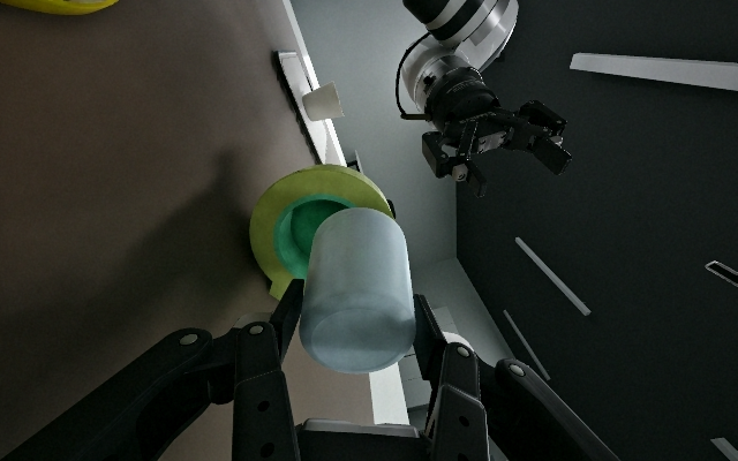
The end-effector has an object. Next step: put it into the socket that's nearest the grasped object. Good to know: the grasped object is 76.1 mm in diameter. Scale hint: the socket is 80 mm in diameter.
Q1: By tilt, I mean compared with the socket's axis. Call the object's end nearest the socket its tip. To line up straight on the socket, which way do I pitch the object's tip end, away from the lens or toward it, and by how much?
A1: Away from the lens, 5°
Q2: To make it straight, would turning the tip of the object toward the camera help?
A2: No
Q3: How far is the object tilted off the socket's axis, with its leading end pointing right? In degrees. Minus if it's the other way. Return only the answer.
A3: -1
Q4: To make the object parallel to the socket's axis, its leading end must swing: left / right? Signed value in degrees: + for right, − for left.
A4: +1
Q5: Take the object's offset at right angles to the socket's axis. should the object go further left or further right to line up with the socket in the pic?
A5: further left
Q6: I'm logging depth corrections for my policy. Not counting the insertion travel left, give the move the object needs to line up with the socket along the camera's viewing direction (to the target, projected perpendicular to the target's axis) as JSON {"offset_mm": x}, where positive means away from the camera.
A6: {"offset_mm": 7.2}
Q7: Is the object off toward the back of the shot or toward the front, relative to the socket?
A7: Toward the front
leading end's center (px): (359, 251)
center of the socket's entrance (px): (325, 244)
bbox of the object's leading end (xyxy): [312, 207, 406, 287]
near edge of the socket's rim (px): (332, 200)
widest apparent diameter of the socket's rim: 93 px
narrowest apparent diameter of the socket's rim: 82 px
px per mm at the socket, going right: 1.2
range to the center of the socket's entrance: 19.6 cm
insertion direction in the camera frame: [-0.03, -0.37, 0.93]
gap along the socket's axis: 15.0 mm
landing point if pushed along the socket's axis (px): (359, 243)
